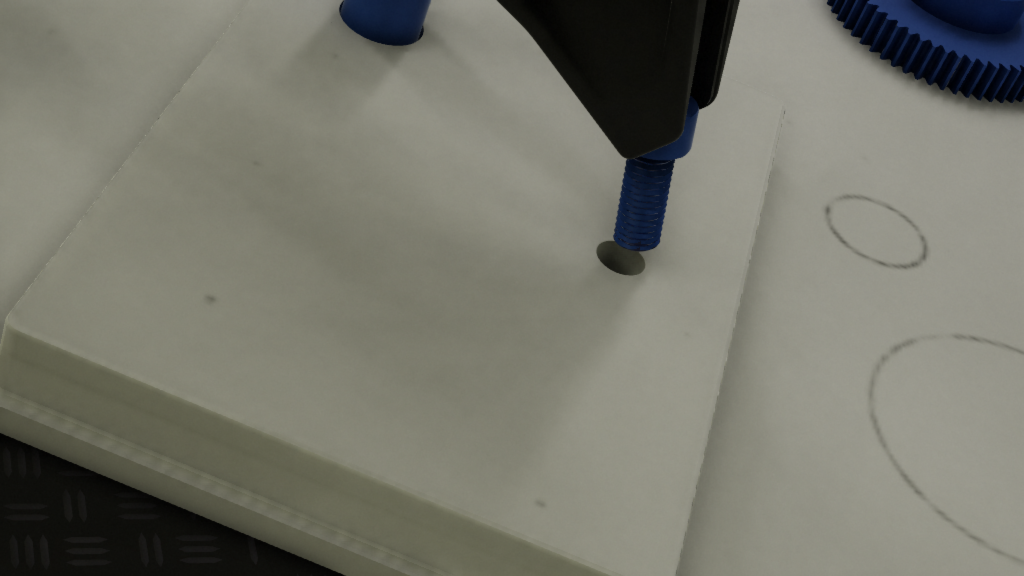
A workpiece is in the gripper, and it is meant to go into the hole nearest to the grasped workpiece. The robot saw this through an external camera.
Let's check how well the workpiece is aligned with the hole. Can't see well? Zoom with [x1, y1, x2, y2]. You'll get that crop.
[550, 130, 720, 300]
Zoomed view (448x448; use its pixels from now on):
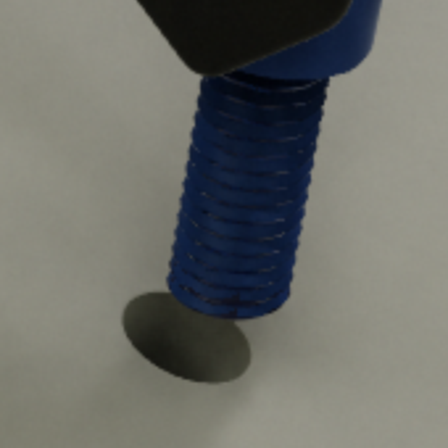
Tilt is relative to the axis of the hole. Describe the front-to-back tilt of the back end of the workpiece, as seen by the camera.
Leaning away from the camera
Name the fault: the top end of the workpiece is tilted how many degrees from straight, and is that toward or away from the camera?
2 degrees away from the camera
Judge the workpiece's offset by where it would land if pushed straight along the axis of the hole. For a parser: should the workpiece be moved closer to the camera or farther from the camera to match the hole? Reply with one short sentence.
It should be moved closer to the camera.
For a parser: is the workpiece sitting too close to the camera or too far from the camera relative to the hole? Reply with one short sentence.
It is too far from the camera.
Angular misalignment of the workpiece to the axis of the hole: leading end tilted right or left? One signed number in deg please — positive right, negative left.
12
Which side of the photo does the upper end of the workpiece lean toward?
The left.
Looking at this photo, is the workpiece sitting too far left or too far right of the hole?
It's sitting too far right.
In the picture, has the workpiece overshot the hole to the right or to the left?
It has overshot to the right.
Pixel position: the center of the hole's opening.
[187, 335]
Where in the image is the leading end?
[227, 289]
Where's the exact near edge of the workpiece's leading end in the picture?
[213, 320]
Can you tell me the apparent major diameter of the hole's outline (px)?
134 px
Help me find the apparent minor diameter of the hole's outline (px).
77 px
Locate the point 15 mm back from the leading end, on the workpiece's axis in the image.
[262, 97]
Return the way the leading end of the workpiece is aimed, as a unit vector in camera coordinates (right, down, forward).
[-0.12, 0.82, 0.56]
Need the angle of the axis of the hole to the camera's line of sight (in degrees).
55°
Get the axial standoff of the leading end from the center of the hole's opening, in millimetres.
4 mm
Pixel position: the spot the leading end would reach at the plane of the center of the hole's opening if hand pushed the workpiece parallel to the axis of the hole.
[207, 332]
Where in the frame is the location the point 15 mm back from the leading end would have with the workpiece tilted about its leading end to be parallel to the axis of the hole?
[307, 116]
